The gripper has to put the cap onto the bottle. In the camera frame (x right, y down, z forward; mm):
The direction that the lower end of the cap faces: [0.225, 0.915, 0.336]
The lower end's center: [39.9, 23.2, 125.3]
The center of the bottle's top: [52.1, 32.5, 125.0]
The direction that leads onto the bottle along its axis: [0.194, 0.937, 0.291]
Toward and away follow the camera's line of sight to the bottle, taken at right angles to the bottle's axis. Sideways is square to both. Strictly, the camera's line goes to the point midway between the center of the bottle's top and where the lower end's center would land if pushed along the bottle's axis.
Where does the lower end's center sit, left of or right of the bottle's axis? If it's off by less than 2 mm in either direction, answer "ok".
Left

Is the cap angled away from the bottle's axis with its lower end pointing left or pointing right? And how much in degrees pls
1° right

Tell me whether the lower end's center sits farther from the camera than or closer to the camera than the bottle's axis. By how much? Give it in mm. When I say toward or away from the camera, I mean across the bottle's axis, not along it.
0 mm

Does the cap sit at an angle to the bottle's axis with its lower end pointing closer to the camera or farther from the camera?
Farther
